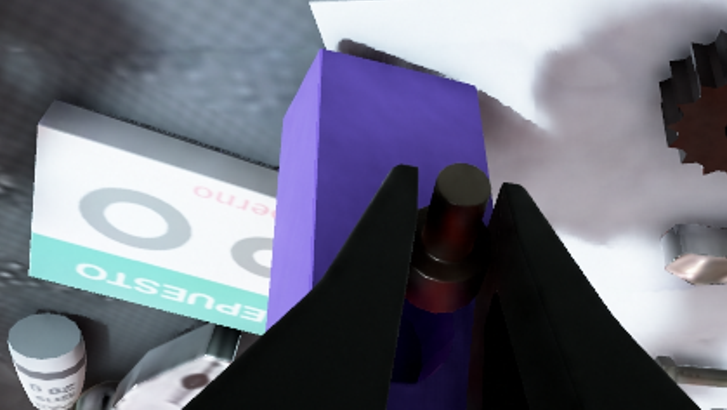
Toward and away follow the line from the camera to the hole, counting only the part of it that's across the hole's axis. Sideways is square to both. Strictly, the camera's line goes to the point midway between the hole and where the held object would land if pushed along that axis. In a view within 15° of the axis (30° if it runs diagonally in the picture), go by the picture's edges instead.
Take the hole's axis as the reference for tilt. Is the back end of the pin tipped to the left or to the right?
left
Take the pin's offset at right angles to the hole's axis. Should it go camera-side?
Yes.
